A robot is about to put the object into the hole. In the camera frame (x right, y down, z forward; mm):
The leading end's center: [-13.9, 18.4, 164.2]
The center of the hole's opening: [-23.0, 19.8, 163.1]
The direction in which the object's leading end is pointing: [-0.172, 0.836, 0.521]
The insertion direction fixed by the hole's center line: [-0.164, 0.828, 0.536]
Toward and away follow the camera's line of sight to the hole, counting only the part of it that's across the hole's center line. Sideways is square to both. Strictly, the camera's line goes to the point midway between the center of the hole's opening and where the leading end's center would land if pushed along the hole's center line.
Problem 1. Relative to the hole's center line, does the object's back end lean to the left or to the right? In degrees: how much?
0°
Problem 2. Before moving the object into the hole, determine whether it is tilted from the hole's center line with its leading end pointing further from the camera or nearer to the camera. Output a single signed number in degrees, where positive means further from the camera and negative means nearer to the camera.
-1
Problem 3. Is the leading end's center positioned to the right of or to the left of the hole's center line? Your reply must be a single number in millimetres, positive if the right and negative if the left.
9
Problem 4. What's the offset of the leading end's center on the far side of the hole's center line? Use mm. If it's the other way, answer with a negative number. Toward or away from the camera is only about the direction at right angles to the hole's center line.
2
